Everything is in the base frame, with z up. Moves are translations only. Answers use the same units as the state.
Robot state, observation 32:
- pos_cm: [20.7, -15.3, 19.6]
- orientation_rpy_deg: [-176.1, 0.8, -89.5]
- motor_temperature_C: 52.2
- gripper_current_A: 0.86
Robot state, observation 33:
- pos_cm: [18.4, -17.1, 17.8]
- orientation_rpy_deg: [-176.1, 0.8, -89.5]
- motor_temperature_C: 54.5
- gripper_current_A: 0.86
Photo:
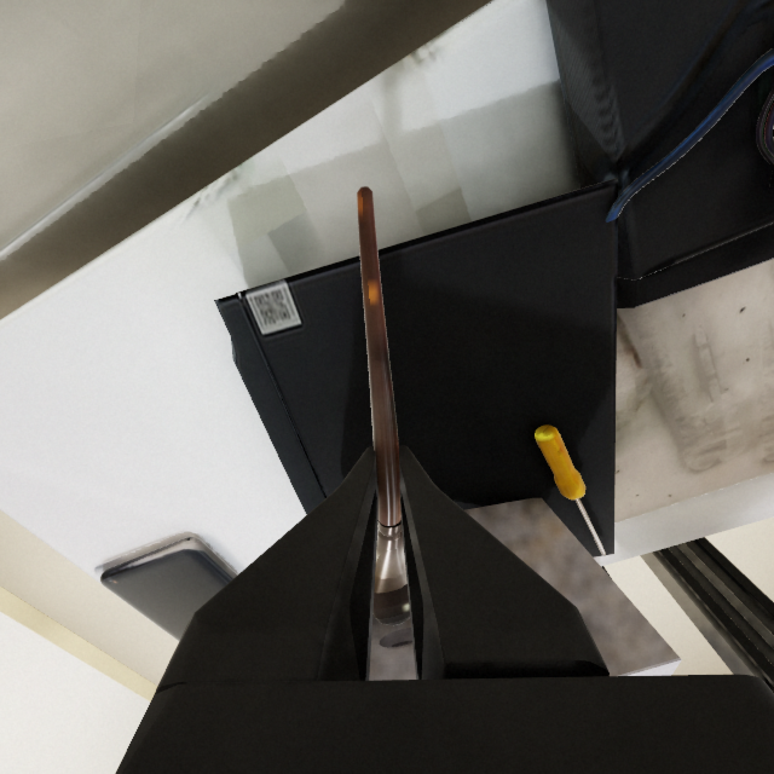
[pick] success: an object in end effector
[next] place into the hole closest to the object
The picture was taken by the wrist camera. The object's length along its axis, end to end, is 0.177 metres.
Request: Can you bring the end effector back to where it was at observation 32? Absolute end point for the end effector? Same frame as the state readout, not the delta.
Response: [20.7, -15.3, 19.6]
